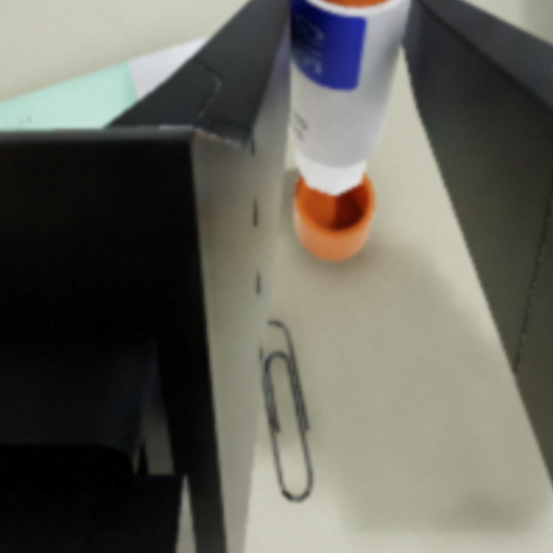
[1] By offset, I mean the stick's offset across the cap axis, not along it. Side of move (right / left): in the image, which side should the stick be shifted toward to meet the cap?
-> Right
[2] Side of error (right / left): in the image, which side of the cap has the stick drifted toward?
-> Left
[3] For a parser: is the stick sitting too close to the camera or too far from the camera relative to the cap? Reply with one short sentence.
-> It is too close to the camera.
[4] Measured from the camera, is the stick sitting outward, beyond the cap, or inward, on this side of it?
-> Inward
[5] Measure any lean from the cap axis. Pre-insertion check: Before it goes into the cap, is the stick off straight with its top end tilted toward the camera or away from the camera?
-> Its top end is tilted 2° away from the camera.
